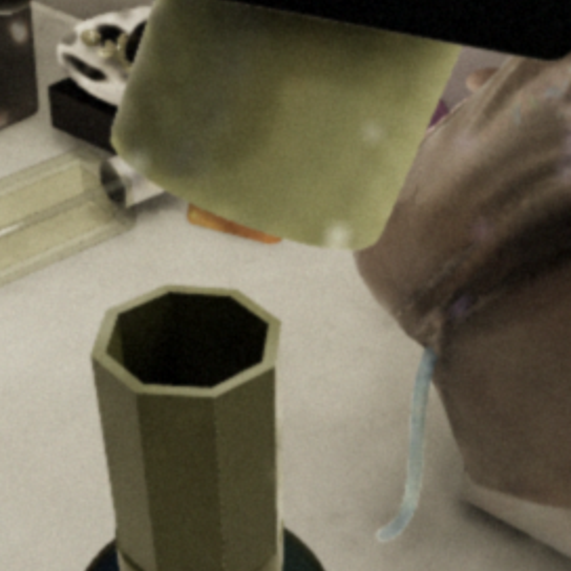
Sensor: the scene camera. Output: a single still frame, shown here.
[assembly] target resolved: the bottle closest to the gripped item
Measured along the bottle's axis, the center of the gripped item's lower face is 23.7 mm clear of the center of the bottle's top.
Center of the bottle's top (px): (188, 338)
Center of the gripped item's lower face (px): (245, 196)
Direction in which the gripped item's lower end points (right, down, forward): [-0.40, 0.86, 0.31]
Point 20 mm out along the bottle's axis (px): (176, 176)
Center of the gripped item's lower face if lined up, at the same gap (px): (173, 142)
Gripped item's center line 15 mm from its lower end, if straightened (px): (240, 36)
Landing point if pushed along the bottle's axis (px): (251, 394)

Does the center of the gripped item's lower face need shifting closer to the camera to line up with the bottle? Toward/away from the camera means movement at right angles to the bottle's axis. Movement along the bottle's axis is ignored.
No

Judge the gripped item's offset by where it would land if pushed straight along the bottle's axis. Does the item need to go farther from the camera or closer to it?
Farther from the camera, by 9.9 mm.

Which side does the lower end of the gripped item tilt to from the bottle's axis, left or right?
Left

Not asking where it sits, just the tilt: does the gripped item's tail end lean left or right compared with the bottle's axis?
Right

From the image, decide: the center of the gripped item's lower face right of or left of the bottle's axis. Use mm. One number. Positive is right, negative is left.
6.3

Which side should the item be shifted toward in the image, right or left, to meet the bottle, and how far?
Left, 6.3 mm

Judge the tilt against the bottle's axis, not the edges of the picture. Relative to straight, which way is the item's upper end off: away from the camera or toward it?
Its upper end is off away from the camera.

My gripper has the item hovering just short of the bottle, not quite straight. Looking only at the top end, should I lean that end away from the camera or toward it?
Toward the camera.
